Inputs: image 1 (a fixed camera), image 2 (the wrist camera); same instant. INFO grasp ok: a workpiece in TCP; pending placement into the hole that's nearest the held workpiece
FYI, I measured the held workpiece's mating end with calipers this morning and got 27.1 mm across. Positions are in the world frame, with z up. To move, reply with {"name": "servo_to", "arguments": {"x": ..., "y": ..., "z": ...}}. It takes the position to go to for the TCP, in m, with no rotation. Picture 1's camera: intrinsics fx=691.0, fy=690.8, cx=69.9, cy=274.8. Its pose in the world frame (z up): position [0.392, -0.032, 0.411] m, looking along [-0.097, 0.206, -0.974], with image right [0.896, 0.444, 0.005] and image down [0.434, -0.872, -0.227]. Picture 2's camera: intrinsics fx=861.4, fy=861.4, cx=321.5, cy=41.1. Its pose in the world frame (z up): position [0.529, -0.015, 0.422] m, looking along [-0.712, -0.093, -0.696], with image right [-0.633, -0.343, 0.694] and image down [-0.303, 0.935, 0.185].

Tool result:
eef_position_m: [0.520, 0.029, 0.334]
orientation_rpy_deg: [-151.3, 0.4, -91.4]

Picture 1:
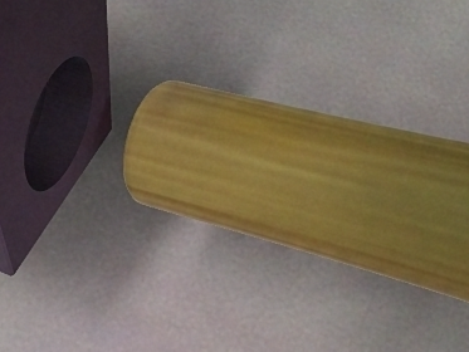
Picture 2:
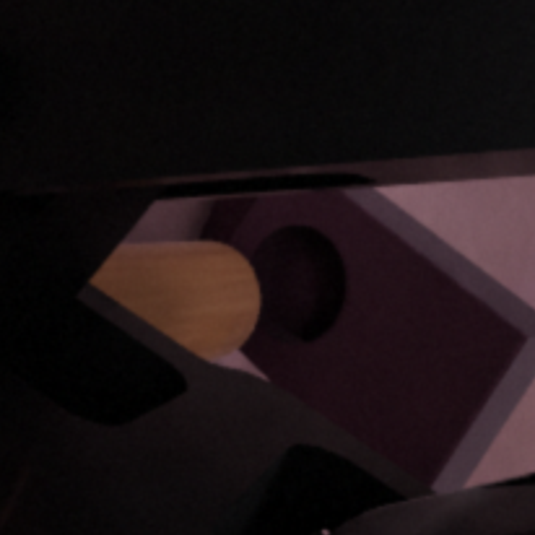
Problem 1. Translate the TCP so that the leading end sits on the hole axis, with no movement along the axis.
{"name": "servo_to", "arguments": {"x": 0.517, "y": 0.020, "z": 0.346}}
